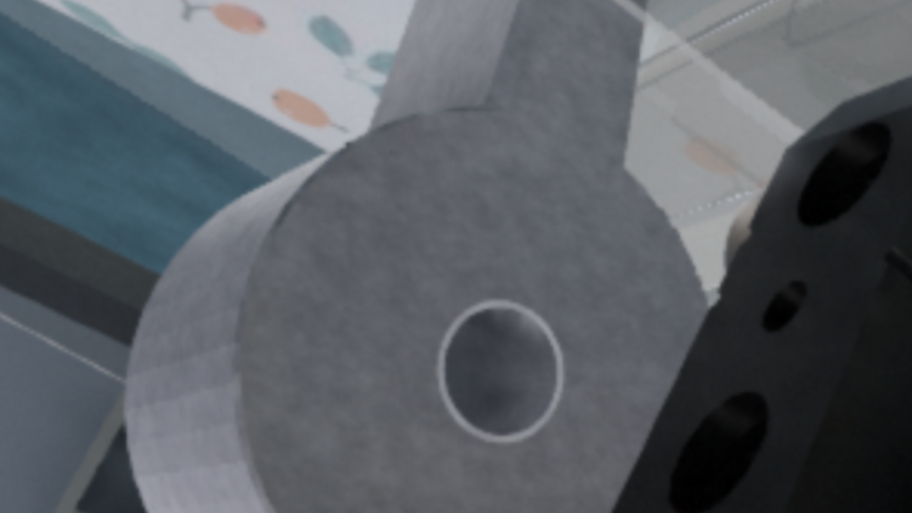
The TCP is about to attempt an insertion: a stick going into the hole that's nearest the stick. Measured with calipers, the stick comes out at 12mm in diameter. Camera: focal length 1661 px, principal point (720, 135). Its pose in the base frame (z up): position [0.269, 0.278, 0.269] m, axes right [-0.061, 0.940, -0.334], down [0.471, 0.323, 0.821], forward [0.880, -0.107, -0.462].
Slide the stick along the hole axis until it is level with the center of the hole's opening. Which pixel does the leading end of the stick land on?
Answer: (476, 337)
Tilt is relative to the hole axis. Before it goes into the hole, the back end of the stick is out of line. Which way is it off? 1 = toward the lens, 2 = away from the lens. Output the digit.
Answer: 1
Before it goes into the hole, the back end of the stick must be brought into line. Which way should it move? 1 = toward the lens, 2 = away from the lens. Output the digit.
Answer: 2
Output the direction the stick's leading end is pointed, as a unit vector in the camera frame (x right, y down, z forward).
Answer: [-0.52, 0.12, 0.85]
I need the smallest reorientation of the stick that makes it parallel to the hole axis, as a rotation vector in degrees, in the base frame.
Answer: [-4, -6, -1]
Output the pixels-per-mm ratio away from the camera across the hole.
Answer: 8.9
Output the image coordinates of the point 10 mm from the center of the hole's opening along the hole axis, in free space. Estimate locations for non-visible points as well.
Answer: (552, 360)
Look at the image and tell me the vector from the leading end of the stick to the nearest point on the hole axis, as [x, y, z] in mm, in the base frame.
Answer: [2.2, 3.3, 1.6]
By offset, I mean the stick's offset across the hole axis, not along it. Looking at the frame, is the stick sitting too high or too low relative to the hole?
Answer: Too high
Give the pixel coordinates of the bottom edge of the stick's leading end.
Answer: (797, 340)
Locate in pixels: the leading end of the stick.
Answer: (783, 262)
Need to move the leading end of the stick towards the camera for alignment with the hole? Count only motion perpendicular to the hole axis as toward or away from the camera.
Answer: No
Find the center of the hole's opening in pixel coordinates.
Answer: (502, 370)
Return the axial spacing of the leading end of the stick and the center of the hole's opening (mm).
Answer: 49.8 mm
